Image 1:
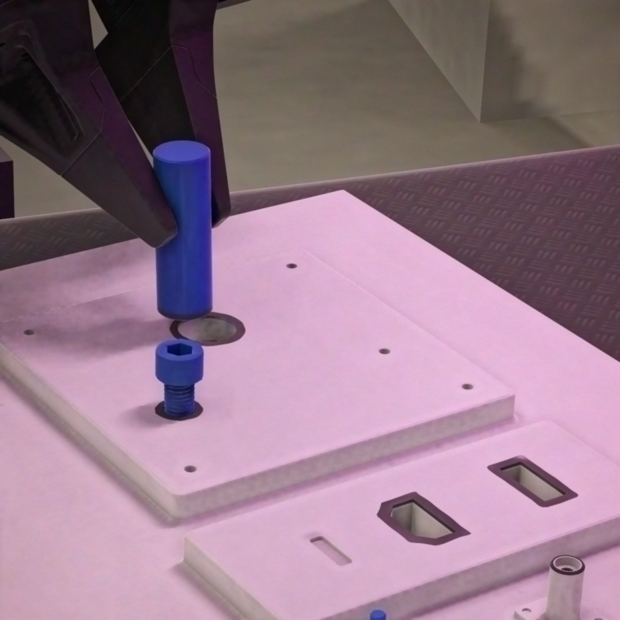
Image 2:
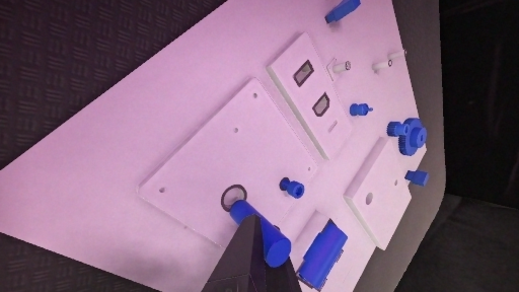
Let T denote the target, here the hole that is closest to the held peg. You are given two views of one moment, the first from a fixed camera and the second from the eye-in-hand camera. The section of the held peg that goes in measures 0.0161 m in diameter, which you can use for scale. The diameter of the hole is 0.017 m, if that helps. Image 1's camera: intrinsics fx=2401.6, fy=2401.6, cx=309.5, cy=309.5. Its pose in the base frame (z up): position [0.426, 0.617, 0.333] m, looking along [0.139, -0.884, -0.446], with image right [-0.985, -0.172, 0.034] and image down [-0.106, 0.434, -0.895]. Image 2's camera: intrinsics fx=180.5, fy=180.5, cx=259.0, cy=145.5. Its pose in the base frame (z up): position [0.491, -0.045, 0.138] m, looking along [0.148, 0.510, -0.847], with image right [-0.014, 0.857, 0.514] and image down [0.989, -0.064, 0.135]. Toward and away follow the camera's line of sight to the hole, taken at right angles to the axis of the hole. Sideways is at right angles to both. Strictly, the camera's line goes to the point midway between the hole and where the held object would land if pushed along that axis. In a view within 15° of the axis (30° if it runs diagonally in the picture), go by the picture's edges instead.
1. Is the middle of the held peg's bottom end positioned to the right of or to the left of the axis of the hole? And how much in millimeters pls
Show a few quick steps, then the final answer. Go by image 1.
Leading end at (185, 309), hole at (207, 328)
Gap along the axis ≈ 6.2 mm
Pushed straight in, it lands at (184, 328)
Its miss has a component of 22.3 px to the left
Scale that way ≈ 3.44 px/mm
Offset = 22.3 / 3.44 = 6.5 mm
Final answer: Left, 6.5 mm

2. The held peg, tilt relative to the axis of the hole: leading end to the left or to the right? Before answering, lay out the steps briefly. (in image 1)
Leading end at (185, 309)
30 mm back along its center line: (183, 214)
If it were straight, that would be at (186, 214)
The difference has a component of 2.9 px to the left
At about 3.52 px/mm, that's 2.9 / 3.52 = 0.8 mm
Its rear end leans asin(0.8 / 30) = 2° that way, so its leading end points to the right
Final answer: Right
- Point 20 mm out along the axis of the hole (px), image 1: (208, 266)
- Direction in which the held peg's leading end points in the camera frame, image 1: [-0.01, 0.89, 0.45]
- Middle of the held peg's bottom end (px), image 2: (239, 209)
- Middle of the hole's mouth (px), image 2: (234, 198)
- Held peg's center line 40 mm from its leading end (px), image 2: (269, 241)
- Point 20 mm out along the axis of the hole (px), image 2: (246, 209)
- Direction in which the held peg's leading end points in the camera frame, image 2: [-0.52, -0.16, 0.84]
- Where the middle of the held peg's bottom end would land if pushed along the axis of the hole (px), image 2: (235, 205)
